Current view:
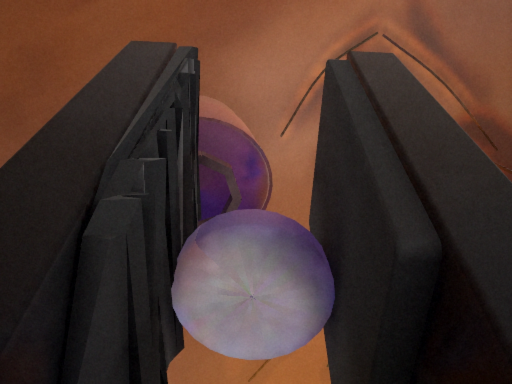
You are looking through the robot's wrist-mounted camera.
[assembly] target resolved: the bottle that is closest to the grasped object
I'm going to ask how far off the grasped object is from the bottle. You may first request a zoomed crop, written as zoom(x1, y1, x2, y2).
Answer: zoom(100, 104, 380, 384)
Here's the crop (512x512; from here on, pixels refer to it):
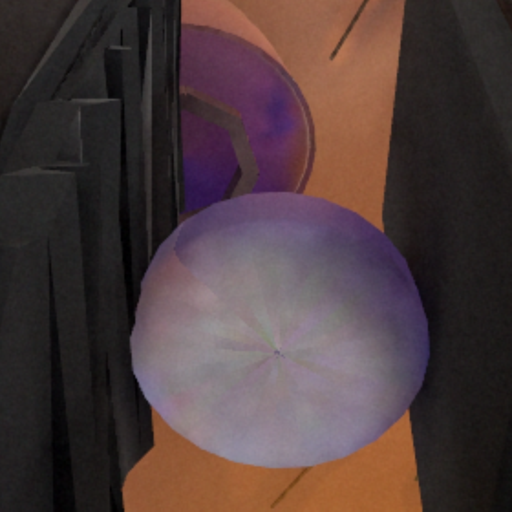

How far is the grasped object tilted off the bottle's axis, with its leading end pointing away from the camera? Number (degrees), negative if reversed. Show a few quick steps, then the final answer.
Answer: If it were straight, the grasped object would be seen about 24° from end-on
It's seen about 22° from end-on
Its rear end leans 24 - 22 = 2° nearer to the camera, so its leading end points further from the camera
Answer: +2

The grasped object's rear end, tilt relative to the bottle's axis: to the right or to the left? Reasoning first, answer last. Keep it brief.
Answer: Leading end at [280, 305]
10 mm back along its center line: [279, 372]
If it were straight, that would be at [299, 378]
The difference has a component of 18.8 px to the left
At about 18.09 px/mm, that's 18.8 / 18.09 = 1.0 mm
Its rear end leans asin(1.0 / 10) = 6° that way, so its leading end points to the right
Answer: left

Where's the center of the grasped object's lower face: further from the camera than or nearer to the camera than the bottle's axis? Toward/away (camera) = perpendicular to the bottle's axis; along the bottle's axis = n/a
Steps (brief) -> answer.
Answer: Leading end at [280, 305], bottle at [181, 170]
Gap along the axis ≈ 23.2 mm
Pushed straight on, it lands at [252, 198]
Its miss has a component of 38.4 px further from the camera
Scale that way ≈ 11.01 px/mm
Offset = 38.4 / 11.01 = 3.5 mm
Answer: further

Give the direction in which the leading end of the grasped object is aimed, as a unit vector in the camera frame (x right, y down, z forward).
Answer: [0.00, -0.23, 0.97]
